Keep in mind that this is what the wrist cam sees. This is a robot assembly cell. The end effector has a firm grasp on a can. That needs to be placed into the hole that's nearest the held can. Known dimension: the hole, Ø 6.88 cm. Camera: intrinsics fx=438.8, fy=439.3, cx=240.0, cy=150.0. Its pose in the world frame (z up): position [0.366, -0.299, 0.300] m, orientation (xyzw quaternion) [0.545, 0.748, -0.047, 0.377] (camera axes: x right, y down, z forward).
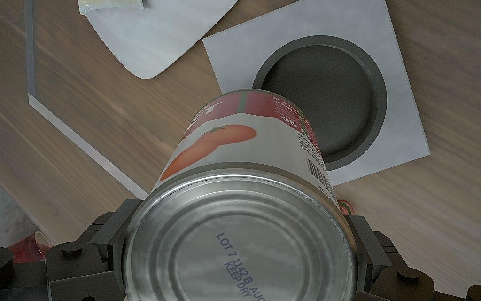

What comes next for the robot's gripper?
Tilt the can's tail end 8 degrees toward the top of the picture, pivoting on its leading end. Shift the can 37 mm to the right and 20 mm toward the top of the picture. Then guide it straight in.
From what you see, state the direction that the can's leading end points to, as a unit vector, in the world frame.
[0.19, -0.55, -0.82]
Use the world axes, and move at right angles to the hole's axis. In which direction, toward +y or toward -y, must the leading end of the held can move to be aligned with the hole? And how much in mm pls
+y, 24 mm
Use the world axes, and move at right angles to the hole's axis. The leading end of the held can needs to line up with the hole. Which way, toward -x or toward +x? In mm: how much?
-x, 24 mm
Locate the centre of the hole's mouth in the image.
[317, 105]
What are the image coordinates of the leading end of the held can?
[249, 155]
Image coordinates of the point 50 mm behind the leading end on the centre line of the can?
[245, 199]
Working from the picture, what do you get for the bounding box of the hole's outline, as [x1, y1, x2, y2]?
[258, 44, 378, 163]
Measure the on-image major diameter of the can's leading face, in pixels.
133 px
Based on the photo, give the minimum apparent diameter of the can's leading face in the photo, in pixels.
126 px
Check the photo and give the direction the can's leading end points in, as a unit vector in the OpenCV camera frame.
[0.05, -0.34, 0.94]
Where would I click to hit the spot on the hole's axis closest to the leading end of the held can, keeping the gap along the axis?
[326, 115]
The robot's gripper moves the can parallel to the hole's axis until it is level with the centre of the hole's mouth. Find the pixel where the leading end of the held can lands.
[253, 139]
